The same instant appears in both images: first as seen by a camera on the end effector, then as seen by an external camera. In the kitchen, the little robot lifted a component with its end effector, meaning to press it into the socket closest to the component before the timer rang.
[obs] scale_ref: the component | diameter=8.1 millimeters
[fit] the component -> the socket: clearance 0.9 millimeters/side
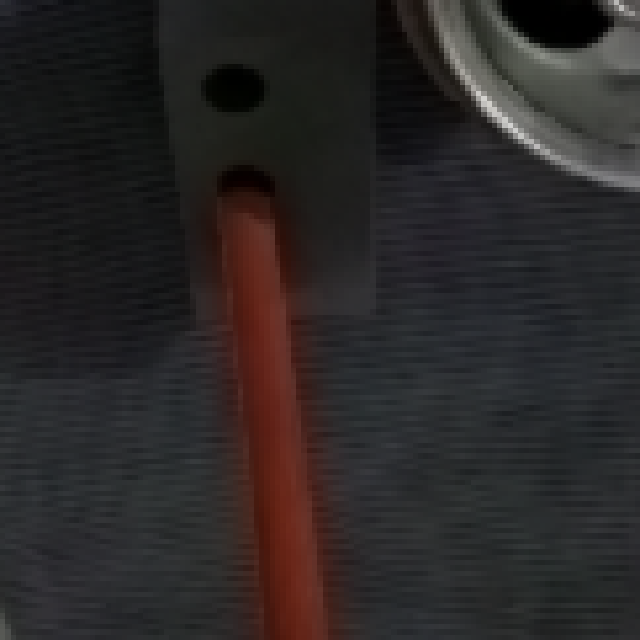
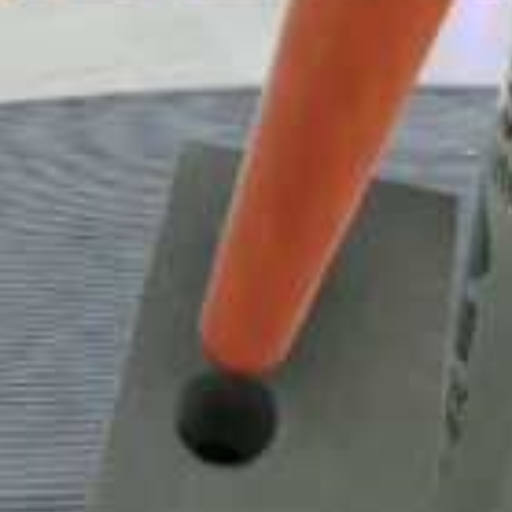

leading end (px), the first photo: (243, 202)
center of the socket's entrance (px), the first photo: (244, 188)
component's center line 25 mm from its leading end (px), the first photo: (257, 316)
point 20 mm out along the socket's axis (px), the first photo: (245, 275)
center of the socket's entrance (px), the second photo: (226, 416)
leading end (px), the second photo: (242, 337)
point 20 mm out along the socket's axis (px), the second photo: (245, 313)
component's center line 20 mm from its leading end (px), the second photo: (291, 206)
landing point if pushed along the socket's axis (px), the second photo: (235, 374)
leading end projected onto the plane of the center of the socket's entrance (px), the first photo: (242, 168)

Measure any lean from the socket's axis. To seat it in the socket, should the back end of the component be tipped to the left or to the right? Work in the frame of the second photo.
left

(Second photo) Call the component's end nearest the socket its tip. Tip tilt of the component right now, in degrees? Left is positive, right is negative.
+4.7°

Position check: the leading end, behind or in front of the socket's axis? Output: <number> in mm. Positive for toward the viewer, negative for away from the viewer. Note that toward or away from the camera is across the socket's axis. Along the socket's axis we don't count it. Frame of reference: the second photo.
-4.4

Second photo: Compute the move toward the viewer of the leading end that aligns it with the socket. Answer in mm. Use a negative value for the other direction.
+4.4

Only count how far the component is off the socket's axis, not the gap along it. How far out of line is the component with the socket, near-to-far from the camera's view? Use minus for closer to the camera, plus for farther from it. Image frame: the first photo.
-4.4 mm

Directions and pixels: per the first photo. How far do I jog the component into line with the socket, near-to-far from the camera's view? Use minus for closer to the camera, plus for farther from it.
+4.4 mm

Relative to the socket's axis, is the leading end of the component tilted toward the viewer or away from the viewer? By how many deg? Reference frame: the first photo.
0.9° away
